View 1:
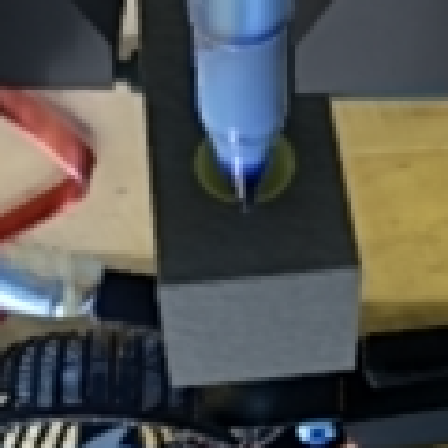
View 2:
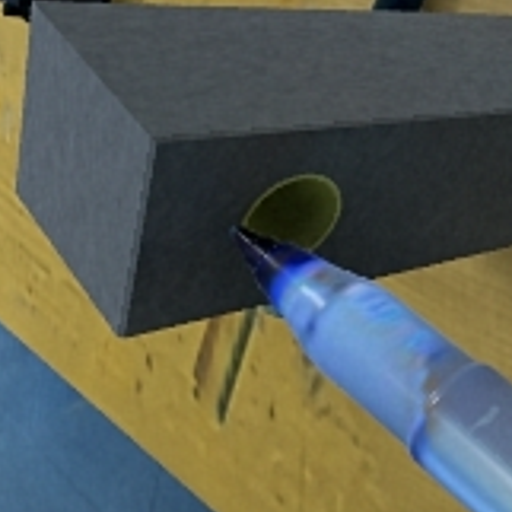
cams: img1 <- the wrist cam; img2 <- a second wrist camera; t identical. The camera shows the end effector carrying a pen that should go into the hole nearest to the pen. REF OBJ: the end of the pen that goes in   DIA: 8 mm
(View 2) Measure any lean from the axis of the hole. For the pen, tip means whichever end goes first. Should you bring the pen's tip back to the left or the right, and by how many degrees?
The right, 7°

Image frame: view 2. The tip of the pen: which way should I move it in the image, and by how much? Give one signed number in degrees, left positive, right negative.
-7°

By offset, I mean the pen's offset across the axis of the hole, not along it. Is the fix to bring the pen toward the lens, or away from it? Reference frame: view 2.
Away from the lens, 5 mm.

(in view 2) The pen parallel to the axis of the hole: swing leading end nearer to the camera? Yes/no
no
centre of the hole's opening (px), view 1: (245, 162)
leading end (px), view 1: (246, 210)
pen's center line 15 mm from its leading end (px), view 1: (243, 112)
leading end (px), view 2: (232, 227)
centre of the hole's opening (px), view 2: (292, 221)
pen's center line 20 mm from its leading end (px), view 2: (382, 353)
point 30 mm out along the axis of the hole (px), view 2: (478, 422)
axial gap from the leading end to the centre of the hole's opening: 0.0 cm
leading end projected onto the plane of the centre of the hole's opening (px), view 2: (231, 226)
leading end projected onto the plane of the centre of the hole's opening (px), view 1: (246, 211)
